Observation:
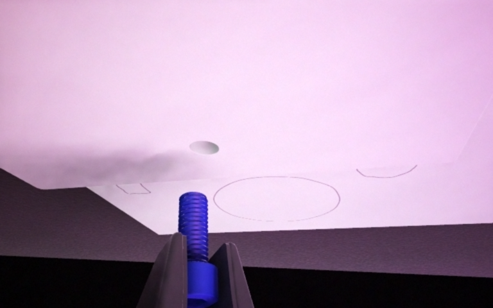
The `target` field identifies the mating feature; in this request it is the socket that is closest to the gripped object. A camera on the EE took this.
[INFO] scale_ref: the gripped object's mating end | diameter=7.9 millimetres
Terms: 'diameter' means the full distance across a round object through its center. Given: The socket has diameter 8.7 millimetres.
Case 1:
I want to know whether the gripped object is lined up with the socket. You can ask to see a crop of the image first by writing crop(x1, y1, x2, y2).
crop(80, 80, 290, 290)
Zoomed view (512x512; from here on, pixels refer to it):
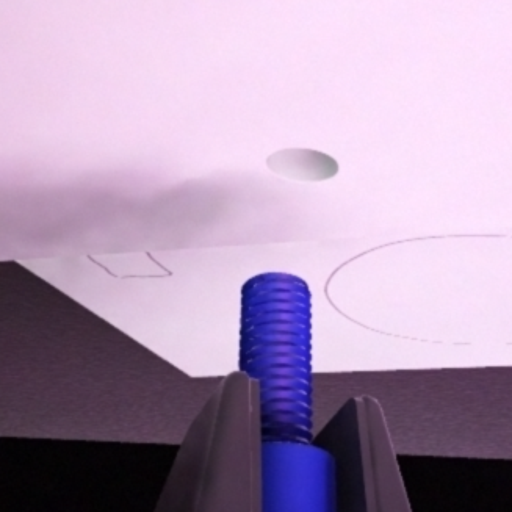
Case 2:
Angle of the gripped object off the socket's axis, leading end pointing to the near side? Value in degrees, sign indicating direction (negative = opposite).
-9.3
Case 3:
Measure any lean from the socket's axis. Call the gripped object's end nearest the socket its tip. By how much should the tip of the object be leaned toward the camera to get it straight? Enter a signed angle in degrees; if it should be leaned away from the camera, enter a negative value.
9.3°
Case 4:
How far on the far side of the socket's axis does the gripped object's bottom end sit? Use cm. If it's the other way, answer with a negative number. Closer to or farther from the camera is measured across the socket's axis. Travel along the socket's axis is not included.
-0.21
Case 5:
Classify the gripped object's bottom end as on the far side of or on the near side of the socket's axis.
Near side
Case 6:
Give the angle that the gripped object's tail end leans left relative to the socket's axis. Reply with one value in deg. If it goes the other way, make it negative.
-4.2
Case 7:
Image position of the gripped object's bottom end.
(276, 289)
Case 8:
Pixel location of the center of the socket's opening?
(302, 166)
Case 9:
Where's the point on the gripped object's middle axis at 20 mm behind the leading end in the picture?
(273, 463)
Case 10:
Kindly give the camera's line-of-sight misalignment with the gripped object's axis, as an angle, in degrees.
60.5 deg
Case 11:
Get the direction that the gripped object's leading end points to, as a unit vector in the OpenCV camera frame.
[-0.07, -0.81, 0.59]
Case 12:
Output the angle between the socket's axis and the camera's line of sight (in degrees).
62.2 deg
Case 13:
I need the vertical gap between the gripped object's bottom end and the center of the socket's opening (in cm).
1.72 cm
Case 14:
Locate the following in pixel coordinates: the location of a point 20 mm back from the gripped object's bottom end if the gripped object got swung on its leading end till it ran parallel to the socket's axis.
(258, 471)
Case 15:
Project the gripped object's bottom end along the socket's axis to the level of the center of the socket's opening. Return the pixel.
(289, 157)
